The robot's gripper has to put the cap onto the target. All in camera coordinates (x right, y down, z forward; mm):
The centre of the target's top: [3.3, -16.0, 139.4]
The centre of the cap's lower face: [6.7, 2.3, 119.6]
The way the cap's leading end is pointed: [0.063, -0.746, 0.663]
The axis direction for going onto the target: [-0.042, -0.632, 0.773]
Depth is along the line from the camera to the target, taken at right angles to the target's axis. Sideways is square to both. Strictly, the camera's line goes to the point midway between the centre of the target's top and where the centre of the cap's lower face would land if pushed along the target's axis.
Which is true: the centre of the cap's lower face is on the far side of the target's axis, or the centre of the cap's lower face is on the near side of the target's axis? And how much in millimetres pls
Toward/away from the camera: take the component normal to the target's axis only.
1.9 mm to the far side

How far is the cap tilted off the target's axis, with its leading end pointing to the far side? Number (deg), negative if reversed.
-8

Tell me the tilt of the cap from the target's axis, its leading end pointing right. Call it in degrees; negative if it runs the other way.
7

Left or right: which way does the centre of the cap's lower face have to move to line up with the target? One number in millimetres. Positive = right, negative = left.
-2.0
